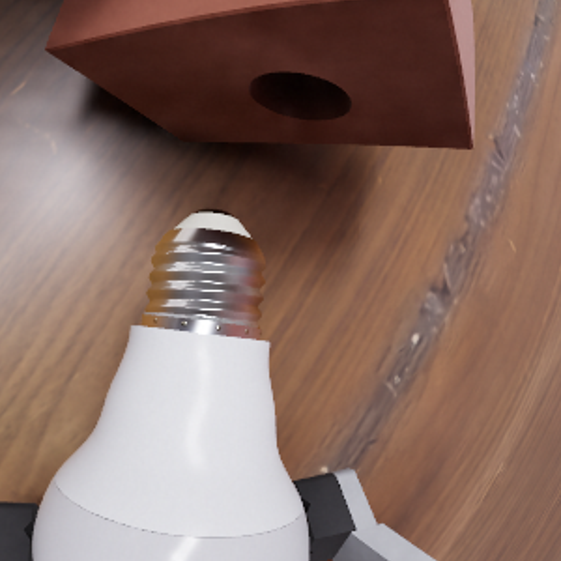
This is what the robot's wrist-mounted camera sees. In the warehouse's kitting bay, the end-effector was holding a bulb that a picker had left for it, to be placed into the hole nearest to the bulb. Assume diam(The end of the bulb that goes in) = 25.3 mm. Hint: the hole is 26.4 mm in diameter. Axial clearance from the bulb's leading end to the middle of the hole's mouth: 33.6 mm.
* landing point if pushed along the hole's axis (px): [244, 79]
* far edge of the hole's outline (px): [293, 117]
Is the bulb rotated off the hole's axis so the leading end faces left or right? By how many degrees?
6° left
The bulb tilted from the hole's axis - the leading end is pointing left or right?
left
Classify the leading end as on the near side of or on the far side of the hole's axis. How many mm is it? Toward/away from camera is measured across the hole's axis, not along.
4.4 mm to the near side
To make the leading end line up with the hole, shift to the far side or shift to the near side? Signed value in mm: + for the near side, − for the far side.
-4.4
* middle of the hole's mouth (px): [299, 98]
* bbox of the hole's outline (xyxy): [248, 71, 351, 120]
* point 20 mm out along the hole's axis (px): [286, 172]
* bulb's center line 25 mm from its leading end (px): [201, 322]
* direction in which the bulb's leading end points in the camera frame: [0.13, -0.95, 0.28]
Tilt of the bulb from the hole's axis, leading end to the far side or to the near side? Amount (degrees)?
5° to the far side
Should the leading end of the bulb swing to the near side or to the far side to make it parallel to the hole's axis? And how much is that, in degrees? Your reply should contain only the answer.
5° to the near side
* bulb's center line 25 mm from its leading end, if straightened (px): [189, 320]
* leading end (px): [215, 211]
